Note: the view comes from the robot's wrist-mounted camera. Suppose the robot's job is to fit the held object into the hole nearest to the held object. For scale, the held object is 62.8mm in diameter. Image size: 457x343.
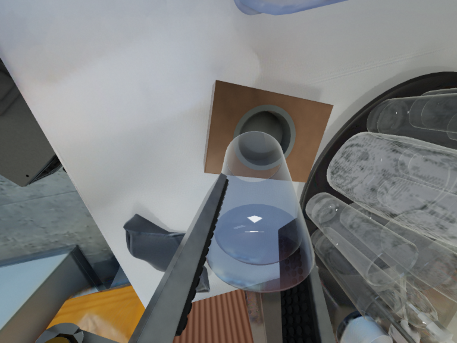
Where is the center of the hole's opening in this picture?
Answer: [265, 139]

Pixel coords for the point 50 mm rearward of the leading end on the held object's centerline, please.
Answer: [254, 183]

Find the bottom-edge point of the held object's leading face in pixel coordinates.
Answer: [251, 182]

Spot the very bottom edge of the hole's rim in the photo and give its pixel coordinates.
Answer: [263, 165]

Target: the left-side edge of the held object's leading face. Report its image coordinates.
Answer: [225, 156]

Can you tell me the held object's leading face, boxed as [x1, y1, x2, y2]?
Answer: [225, 130, 282, 182]

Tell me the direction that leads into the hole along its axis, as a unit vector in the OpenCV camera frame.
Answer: [-0.16, -0.36, 0.92]

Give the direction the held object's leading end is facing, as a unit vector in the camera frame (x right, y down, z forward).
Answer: [0.11, -0.49, 0.87]

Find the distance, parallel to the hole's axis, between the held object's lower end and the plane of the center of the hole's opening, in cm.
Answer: Unclear at this size: about 0.00 to 1.90 cm. A closer look would help.

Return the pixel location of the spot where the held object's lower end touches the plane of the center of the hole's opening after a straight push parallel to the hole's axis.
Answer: [249, 155]

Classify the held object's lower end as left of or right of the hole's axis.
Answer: left

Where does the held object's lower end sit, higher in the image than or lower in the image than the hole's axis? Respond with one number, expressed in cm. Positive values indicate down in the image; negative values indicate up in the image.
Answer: 1.80

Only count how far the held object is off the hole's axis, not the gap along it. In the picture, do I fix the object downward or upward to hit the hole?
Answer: Fix it upward in the picture.

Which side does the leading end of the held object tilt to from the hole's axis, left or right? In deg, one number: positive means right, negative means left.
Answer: 16

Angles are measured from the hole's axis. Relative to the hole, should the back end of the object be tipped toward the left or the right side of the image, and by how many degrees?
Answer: Toward the right side, 16 degrees

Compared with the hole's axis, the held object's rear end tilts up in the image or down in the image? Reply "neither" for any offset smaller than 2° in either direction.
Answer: down

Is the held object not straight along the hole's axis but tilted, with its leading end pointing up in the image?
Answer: yes
